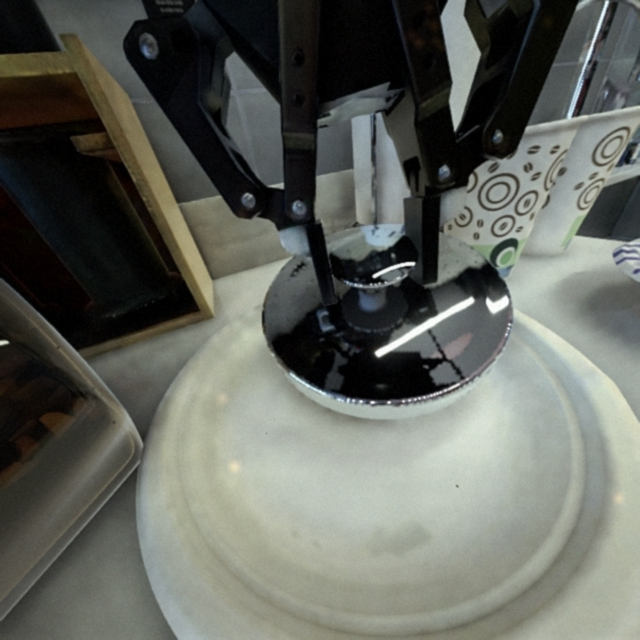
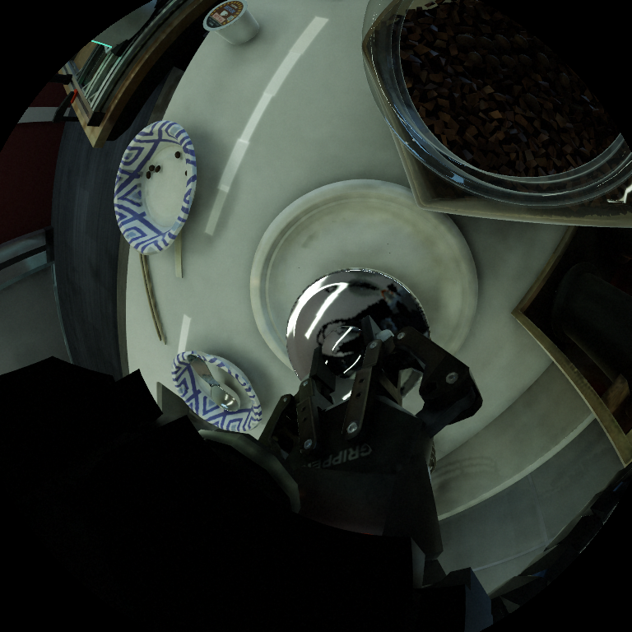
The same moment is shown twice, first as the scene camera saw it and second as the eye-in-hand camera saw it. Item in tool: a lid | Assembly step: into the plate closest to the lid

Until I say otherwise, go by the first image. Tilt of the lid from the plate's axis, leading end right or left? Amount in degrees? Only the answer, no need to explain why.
Right, 0.8 deg
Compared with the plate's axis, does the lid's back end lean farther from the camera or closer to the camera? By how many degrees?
Closer, 17.9 deg
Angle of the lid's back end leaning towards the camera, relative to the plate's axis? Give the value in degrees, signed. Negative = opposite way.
17.9
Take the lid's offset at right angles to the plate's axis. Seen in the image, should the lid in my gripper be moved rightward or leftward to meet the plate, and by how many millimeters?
Leftward, 15 mm
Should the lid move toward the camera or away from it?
toward
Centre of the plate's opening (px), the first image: (349, 356)
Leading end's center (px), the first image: (372, 306)
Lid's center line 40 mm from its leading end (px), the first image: (371, 250)
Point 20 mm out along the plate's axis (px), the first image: (346, 328)
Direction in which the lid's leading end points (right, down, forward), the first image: [0.19, 0.61, 0.77]
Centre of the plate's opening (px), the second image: (362, 306)
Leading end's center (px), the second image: (357, 341)
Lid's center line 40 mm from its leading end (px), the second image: (347, 354)
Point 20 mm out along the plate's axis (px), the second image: (362, 315)
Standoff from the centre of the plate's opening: 20 mm
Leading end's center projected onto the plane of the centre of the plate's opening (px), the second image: (358, 330)
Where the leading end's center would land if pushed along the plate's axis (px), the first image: (373, 332)
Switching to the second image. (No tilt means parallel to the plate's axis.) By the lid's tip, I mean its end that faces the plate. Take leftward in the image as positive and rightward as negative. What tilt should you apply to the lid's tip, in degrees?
8.7°
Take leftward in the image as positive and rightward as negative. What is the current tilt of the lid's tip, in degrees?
-8.7°
